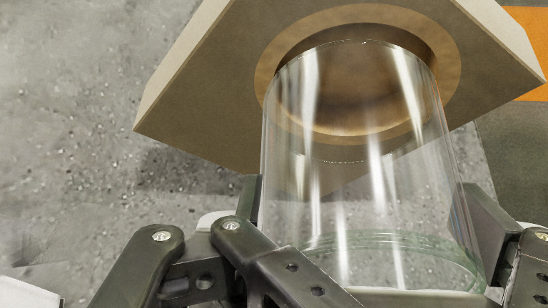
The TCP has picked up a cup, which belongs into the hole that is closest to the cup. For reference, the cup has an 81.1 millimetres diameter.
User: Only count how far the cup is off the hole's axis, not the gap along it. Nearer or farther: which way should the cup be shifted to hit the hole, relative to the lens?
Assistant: Farther
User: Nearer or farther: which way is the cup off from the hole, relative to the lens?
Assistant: Nearer
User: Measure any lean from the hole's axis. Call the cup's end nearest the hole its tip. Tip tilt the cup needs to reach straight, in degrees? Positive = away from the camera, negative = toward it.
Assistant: -6°
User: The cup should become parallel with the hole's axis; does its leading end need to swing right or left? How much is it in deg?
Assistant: right, 2°
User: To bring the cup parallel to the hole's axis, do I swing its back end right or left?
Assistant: left
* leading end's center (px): (348, 109)
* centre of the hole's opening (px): (353, 88)
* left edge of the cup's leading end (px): (265, 118)
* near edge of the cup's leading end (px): (342, 38)
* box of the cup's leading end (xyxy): [263, 37, 437, 162]
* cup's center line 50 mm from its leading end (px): (356, 197)
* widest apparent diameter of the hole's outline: 168 px
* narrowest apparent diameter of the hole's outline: 112 px
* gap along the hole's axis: 18 mm
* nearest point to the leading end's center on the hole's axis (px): (355, 116)
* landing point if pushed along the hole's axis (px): (346, 81)
